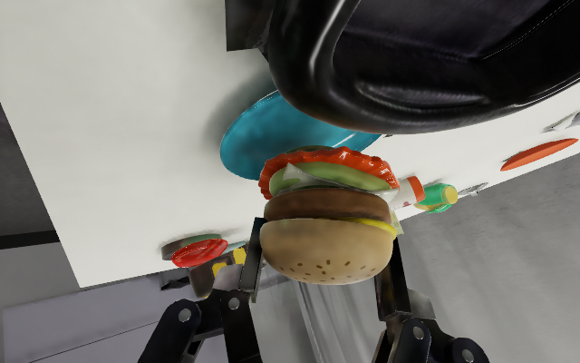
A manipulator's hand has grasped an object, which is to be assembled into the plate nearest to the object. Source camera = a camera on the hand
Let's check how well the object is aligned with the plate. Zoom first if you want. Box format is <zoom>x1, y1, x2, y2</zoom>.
<zoom>200, 20, 500, 320</zoom>
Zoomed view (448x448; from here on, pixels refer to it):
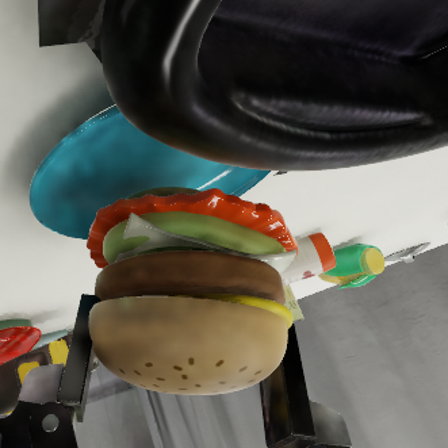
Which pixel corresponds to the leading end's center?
(173, 215)
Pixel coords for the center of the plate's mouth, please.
(164, 184)
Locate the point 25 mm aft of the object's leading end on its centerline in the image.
(171, 274)
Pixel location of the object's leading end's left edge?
(118, 219)
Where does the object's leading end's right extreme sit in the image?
(232, 211)
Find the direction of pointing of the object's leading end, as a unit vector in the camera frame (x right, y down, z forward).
[0.07, -0.90, 0.43]
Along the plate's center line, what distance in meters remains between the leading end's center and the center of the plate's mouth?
0.0079 m
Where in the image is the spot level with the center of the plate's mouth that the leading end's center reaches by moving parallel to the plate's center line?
(167, 198)
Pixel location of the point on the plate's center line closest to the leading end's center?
(171, 202)
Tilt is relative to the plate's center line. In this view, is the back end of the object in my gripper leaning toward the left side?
Yes
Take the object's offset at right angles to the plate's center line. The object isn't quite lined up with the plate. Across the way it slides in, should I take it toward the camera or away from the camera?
toward
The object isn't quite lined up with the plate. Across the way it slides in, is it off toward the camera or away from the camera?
away
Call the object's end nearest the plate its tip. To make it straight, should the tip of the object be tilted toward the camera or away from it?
The tip should be tilted 10° toward the camera.
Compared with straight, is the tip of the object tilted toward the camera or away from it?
The tip is tilted 10° away from the camera.
